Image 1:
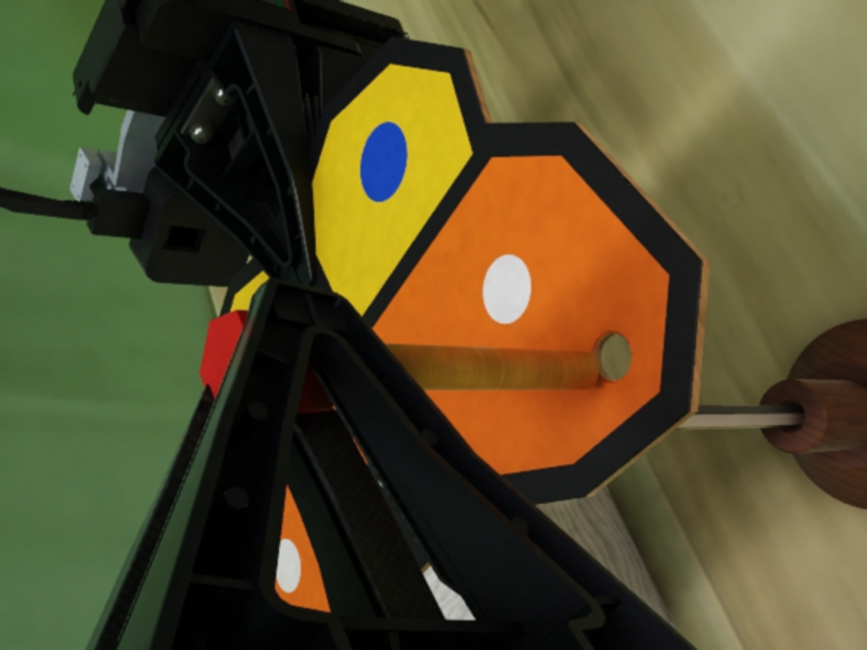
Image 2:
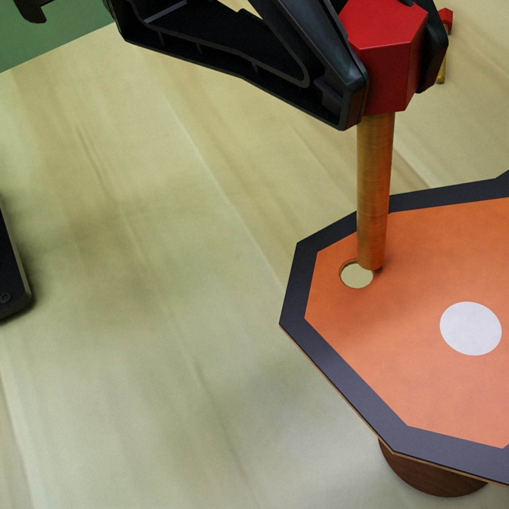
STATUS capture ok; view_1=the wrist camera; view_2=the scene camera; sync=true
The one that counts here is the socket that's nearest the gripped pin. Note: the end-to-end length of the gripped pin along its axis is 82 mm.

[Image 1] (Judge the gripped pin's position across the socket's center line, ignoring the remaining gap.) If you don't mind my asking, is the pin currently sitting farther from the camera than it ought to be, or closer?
farther
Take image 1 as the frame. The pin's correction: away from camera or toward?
Toward the camera.
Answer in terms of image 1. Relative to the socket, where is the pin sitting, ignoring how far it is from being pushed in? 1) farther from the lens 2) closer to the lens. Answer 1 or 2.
1
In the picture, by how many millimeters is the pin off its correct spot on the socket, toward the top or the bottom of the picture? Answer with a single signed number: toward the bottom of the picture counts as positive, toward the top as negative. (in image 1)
+2.9 mm
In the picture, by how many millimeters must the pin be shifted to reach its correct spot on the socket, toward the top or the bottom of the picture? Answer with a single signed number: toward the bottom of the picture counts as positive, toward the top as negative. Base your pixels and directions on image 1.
-2.9 mm
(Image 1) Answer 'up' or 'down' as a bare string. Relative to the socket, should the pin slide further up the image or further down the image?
up
